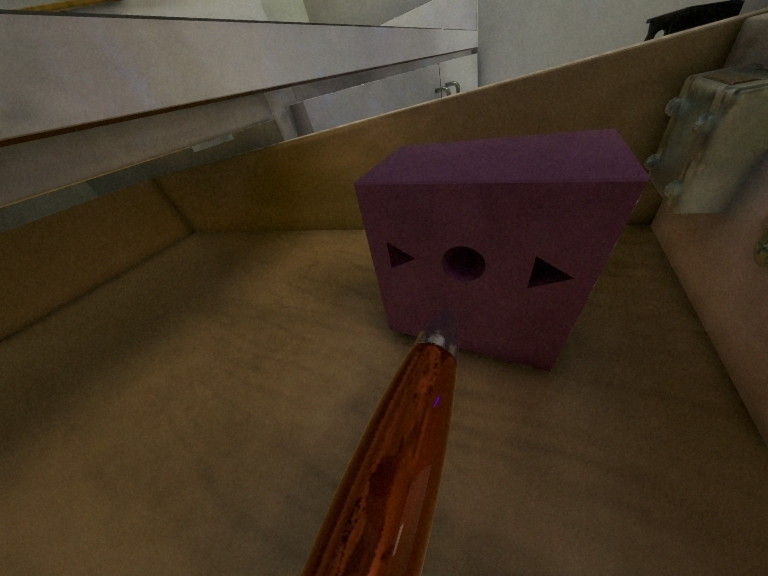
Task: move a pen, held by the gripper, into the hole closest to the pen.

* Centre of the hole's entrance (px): [462, 264]
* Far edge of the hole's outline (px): [457, 279]
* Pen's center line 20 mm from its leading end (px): [425, 378]
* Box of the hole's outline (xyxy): [441, 246, 485, 281]
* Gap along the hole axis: 22.4 mm
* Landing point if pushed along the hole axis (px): [466, 261]
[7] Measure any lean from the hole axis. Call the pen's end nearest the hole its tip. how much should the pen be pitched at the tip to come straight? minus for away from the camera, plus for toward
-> +6°
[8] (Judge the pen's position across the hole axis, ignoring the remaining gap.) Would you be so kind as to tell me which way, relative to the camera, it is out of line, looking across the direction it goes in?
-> Toward the camera
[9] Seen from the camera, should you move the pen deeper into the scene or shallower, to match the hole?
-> Deeper
